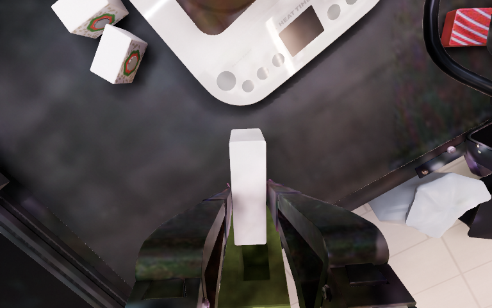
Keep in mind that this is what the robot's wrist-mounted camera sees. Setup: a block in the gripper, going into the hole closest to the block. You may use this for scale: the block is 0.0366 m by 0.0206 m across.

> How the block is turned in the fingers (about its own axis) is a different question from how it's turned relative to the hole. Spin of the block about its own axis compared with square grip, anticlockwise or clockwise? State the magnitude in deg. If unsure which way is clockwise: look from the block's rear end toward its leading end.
Clockwise, 2°
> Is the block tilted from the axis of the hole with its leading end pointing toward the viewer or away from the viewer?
Toward
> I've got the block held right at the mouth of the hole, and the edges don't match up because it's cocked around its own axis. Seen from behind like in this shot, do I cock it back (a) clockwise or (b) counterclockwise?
a
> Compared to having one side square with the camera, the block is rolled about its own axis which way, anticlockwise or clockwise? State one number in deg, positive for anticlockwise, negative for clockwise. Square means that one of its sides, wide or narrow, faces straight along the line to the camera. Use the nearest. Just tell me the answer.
1
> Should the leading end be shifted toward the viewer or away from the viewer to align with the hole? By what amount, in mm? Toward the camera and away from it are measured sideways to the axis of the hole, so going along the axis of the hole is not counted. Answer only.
Toward, 5.5 mm
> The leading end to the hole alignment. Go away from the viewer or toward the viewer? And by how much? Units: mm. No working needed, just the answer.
Toward, 5.5 mm
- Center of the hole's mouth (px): (253, 258)
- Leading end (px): (249, 228)
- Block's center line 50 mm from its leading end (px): (247, 161)
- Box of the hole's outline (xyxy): [237, 240, 270, 281]
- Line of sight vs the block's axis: 55°
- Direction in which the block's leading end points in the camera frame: [0.03, 0.96, 0.29]
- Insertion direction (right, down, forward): [0.12, 0.94, 0.32]
